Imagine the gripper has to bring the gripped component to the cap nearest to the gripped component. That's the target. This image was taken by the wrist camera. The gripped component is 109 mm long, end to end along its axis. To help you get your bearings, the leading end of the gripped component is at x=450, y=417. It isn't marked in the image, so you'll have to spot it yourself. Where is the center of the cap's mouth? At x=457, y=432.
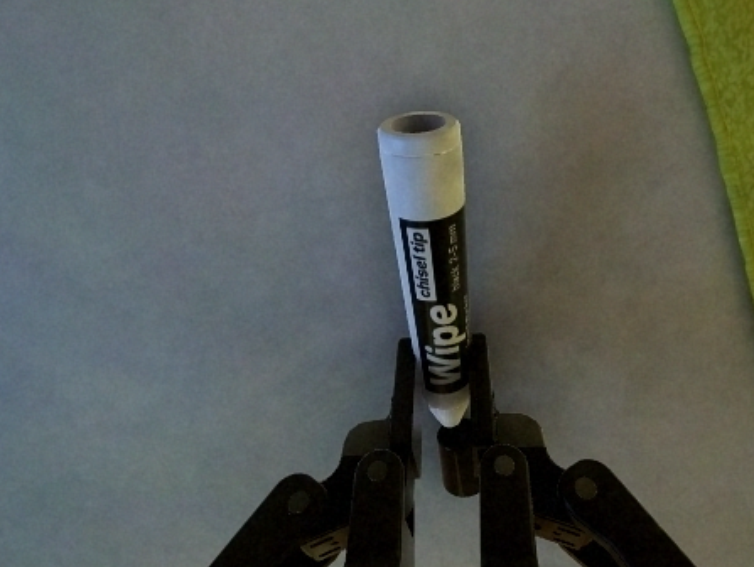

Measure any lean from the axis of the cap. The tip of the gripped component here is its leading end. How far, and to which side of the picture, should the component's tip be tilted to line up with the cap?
3° to the right
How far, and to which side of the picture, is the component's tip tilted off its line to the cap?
3° to the left
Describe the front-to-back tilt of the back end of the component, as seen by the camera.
Leaning toward the camera
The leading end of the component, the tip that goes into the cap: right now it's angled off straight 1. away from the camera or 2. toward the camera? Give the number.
1
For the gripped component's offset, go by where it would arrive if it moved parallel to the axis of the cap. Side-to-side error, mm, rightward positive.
-2 mm
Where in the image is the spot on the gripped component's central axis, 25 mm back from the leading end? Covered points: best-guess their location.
x=445, y=373
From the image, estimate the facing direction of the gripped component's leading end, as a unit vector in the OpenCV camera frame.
[0.05, 0.80, 0.60]
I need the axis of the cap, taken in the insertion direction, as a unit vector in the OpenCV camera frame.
[0.15, 0.91, 0.38]
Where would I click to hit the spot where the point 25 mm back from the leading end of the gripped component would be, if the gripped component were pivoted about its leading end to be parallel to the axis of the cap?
x=438, y=361
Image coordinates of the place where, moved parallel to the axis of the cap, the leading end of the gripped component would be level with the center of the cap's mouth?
x=453, y=433
